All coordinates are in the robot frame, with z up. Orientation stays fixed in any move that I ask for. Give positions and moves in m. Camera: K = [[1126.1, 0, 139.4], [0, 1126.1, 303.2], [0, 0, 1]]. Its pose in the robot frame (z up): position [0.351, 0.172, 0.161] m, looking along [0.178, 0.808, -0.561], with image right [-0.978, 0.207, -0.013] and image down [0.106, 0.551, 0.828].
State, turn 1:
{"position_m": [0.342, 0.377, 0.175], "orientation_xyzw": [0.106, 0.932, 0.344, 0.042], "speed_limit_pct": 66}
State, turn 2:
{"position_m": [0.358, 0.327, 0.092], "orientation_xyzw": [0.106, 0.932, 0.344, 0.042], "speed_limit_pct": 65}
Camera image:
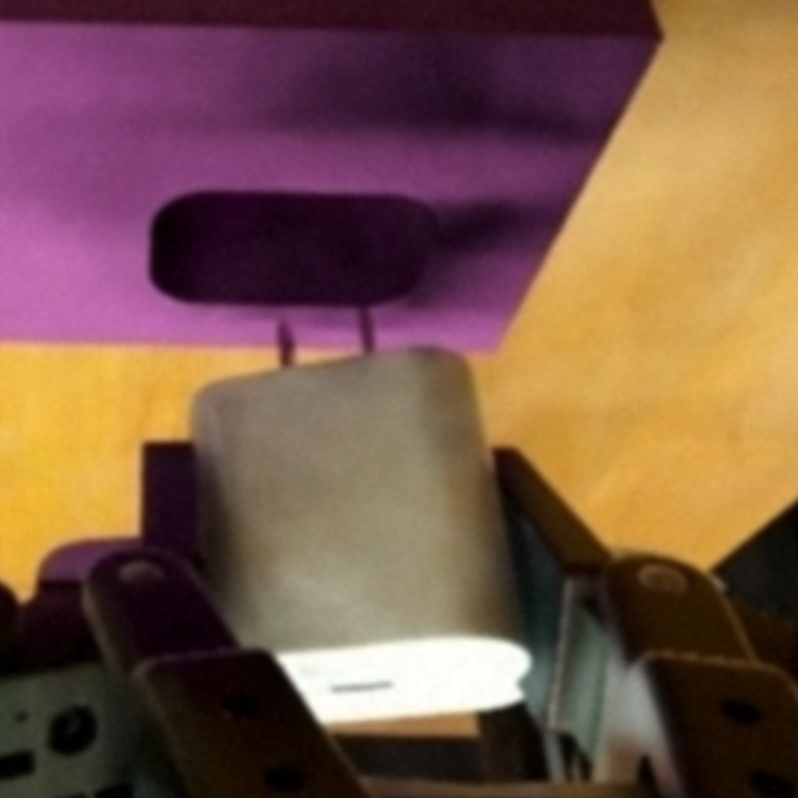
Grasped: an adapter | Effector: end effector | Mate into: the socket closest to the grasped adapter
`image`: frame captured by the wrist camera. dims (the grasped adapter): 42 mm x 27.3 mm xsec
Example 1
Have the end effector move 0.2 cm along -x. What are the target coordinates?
[0.356, 0.327, 0.092]
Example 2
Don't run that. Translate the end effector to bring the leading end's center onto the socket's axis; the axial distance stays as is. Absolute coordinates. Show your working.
Now at [0.358, 0.327, 0.092]
Move by [0.005, -0.002, 0.000]
x: 0.358 + 0.005 = 0.363
y: 0.327 - 0.002 = 0.325
z: 0.092 + 0.000 = 0.092
Final answer: [0.363, 0.325, 0.092]
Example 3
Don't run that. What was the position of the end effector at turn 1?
[0.342, 0.377, 0.175]
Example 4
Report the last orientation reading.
[0.106, 0.932, 0.344, 0.042]
